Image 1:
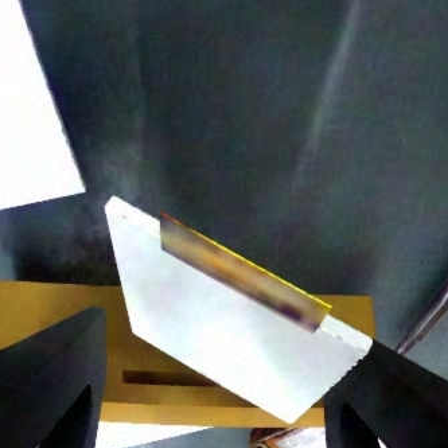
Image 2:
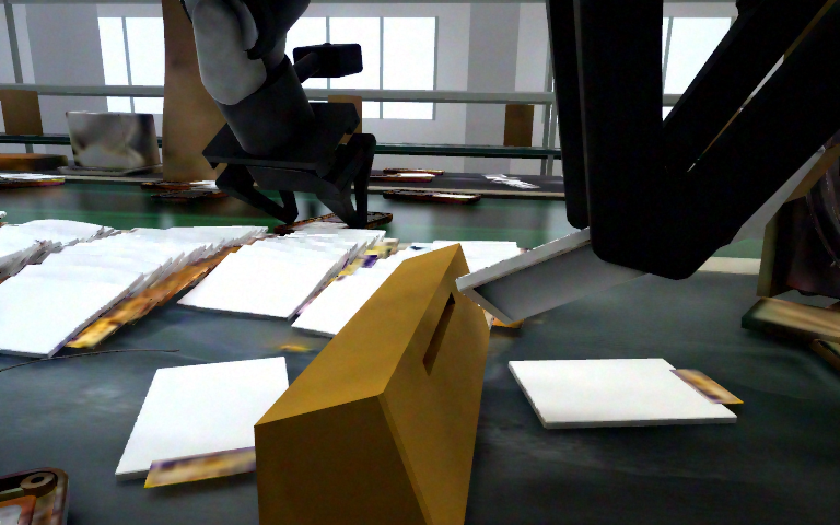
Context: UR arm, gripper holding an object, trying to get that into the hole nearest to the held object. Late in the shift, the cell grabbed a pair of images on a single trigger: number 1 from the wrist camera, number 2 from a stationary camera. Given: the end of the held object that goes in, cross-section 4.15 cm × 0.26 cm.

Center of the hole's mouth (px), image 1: (210, 380)
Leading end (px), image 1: (212, 375)
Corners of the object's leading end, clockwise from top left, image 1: (137, 324), (295, 416), (290, 425), (131, 332)
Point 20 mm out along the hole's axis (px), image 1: (216, 350)
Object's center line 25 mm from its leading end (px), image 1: (220, 345)
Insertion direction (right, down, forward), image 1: [-0.10, 0.53, 0.85]
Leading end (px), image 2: (482, 306)
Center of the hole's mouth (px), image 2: (442, 326)
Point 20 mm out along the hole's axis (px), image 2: (534, 301)
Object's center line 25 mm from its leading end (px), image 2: (601, 260)
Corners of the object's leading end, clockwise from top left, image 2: (451, 280), (502, 316), (505, 325), (455, 292)
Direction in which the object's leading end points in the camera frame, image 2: [-0.89, 0.38, 0.25]
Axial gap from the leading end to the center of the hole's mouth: 10 mm
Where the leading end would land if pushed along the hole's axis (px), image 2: (439, 318)
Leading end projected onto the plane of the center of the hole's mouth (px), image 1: (210, 387)
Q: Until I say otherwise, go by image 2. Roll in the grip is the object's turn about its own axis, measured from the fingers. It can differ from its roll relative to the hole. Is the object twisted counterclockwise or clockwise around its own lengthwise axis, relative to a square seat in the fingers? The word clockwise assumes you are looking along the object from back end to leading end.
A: Clockwise
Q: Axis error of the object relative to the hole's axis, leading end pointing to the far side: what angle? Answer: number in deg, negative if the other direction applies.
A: 1
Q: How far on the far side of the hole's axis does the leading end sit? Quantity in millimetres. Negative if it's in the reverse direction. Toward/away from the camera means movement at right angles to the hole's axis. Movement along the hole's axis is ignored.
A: 0
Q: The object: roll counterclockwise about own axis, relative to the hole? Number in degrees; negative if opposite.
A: -30
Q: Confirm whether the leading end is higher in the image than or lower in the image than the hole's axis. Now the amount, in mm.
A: 2 mm higher
